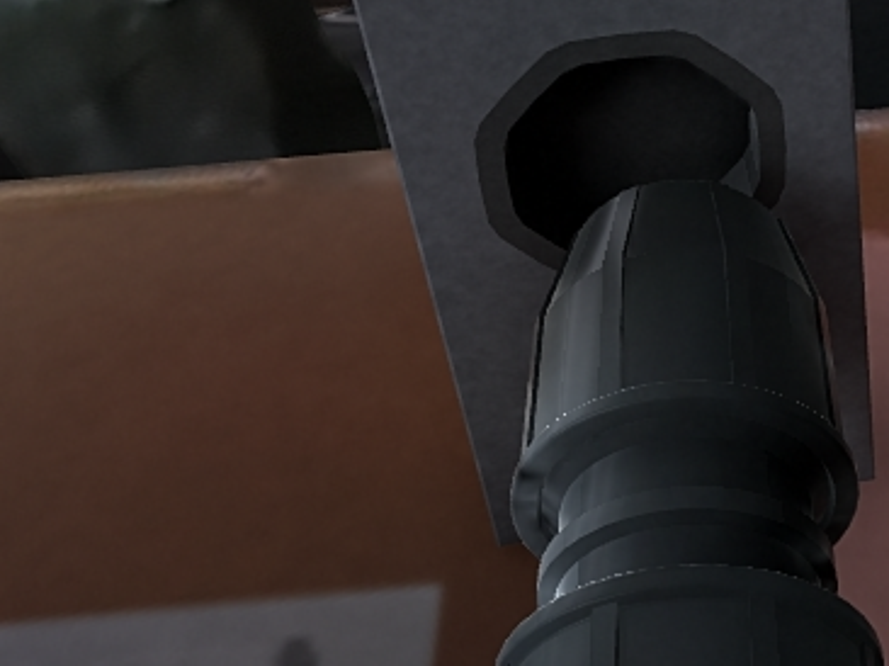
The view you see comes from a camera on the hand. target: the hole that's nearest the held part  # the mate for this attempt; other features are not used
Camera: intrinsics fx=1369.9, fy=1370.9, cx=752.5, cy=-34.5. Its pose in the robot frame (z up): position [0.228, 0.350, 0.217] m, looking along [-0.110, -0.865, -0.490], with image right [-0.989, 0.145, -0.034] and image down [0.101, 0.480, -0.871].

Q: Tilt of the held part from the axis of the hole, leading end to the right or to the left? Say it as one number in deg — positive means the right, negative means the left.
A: 5
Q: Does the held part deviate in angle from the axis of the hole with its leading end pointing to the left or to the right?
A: right
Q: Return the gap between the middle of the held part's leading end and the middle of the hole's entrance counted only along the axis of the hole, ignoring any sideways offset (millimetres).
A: 9.5
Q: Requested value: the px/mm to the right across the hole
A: 6.2
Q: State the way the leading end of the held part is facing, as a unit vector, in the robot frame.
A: [-0.09, -0.99, 0.11]
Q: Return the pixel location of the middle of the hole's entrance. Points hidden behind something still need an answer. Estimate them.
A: (634, 164)
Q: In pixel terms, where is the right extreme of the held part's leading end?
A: (787, 242)
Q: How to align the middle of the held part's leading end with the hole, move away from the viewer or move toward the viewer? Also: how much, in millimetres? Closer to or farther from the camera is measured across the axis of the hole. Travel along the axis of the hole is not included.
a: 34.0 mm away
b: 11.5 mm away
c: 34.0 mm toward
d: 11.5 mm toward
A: d
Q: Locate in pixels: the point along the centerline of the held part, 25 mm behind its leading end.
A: (683, 379)
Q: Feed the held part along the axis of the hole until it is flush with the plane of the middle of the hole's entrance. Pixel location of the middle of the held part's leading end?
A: (675, 214)
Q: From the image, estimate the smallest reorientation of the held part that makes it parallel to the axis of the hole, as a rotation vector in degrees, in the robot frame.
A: [6, 0, 5]
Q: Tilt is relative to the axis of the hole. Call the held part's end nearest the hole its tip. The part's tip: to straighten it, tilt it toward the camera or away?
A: Away, by 6°.
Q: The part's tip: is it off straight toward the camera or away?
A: Toward, by 6°.
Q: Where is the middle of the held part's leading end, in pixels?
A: (681, 251)
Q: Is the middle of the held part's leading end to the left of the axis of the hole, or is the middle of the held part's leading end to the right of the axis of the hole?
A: right
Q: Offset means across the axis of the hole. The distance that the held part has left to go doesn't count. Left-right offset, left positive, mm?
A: -5.6 mm
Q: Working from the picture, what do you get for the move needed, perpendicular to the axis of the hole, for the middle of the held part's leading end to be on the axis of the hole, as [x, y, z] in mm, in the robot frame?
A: [6.0, 0.0, 11.3]
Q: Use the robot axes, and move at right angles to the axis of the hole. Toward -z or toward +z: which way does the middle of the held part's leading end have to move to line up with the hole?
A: +z
